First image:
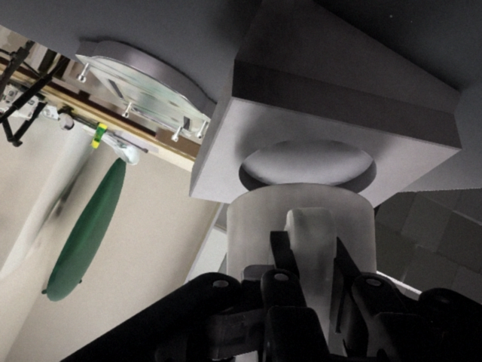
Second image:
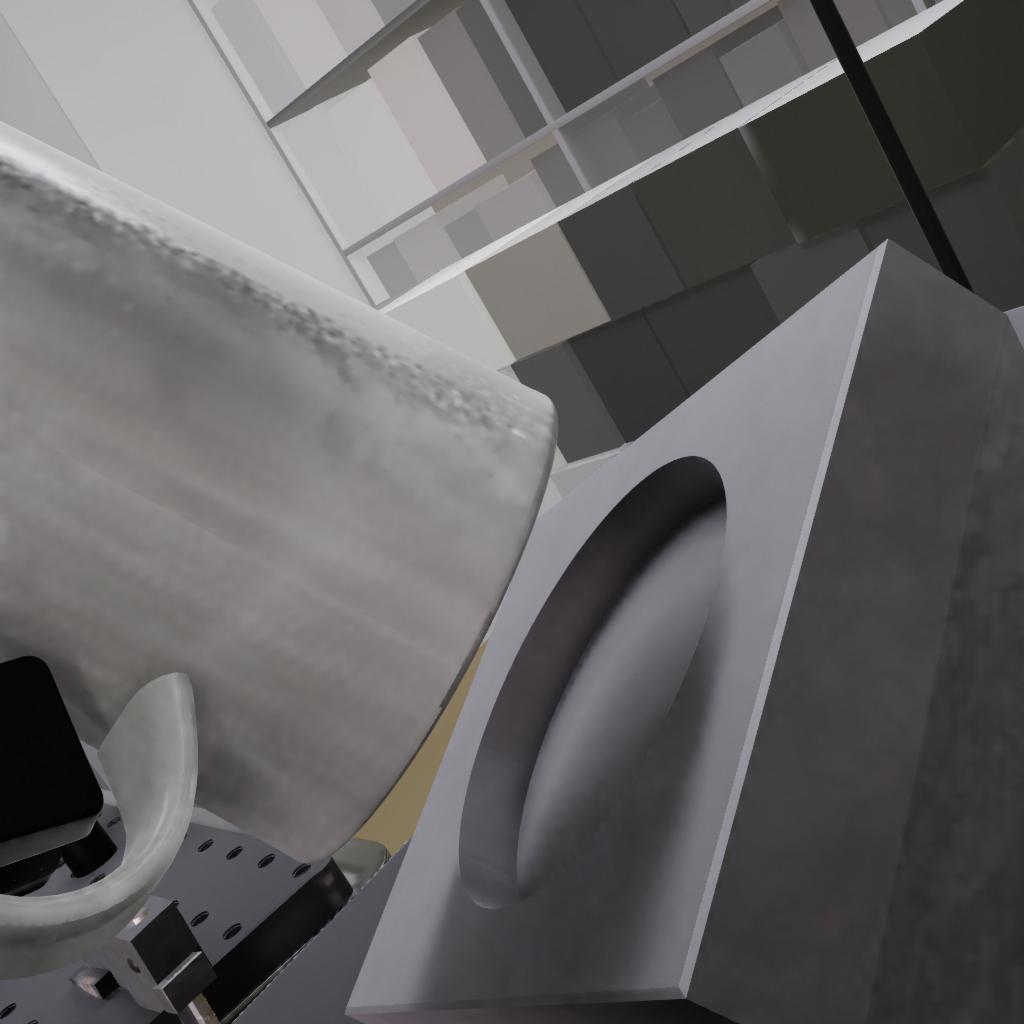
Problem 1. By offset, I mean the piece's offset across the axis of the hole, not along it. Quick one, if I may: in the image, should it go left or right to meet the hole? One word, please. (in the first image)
right
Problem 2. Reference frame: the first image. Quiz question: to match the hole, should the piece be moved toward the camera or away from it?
Away from it
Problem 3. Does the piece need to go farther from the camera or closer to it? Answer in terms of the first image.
Farther from the camera, by 13.2 mm.
